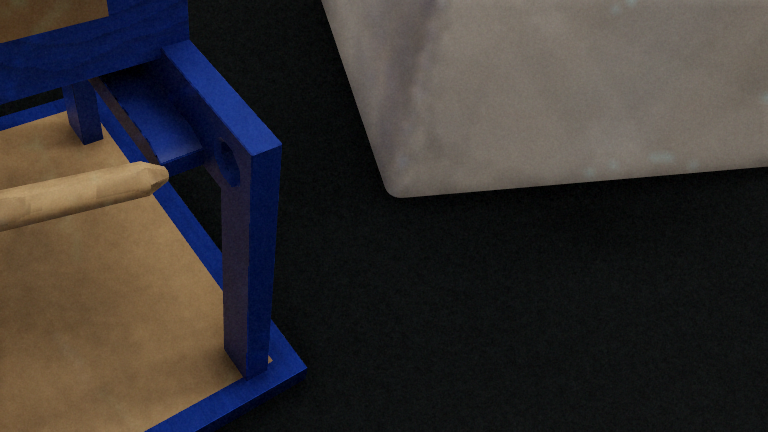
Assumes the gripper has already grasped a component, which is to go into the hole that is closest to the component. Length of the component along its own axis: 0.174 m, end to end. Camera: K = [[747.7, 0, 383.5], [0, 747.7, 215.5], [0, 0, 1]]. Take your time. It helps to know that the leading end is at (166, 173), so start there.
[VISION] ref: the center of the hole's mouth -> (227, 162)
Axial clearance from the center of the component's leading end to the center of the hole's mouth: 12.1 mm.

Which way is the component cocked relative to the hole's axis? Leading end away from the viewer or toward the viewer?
Away

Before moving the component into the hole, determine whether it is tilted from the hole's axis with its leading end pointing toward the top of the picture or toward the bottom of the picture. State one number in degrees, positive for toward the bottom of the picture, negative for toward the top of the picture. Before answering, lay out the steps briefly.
Leading end at (166, 173)
20 mm back along its center line: (80, 193)
If it were straight, that would be at (80, 206)
The difference has a component of 12.4 px toward the top of the picture
At about 4.71 px/mm, that's 12.4 / 4.71 = 2.6 mm
Its back end leans asin(2.6 / 20) = 7° that way, so its leading end points toward the bottom of the picture
Final answer: +7

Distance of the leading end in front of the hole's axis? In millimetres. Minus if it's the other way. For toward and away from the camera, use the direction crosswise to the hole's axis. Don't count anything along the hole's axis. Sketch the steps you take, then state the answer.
Leading end at (166, 173), hole at (227, 162)
Gap along the axis ≈ 12.1 mm
Pushed straight in, it lands at (213, 155)
Its miss has a component of 10.4 px away from the viewer
Scale that way ≈ 1.44 px/mm
Offset = 10.4 / 1.44 = 7.2 mm
Final answer: -7.2

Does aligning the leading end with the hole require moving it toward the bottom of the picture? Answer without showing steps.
Yes

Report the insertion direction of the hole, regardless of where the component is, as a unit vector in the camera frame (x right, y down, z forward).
[0.79, -0.38, 0.49]

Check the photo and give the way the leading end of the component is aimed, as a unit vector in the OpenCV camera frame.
[0.73, -0.24, 0.64]

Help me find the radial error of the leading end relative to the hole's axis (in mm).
7.6 mm
